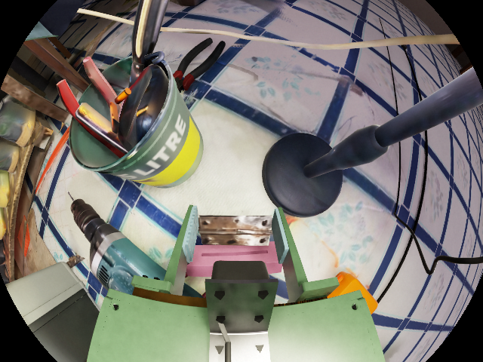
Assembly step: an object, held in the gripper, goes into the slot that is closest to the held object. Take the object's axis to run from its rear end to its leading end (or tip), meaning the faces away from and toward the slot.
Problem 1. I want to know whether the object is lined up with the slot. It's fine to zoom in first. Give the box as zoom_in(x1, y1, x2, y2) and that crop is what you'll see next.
zoom_in(170, 170, 290, 290)
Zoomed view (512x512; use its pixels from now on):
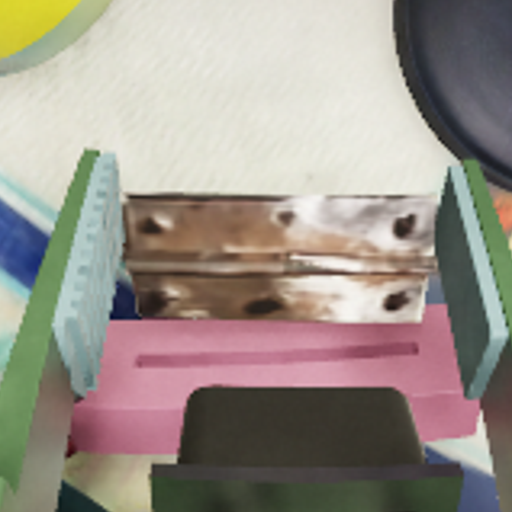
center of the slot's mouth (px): (274, 357)
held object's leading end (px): (280, 320)
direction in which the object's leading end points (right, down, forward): [-0.06, 0.90, 0.43]
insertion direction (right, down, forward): [0.04, 0.91, 0.41]
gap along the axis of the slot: 15 mm
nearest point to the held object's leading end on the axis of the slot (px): (270, 318)
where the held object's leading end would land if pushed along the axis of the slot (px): (284, 359)

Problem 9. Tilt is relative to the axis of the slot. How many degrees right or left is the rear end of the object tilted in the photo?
6.0° right.

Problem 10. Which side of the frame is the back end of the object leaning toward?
Right
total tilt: 6.2°
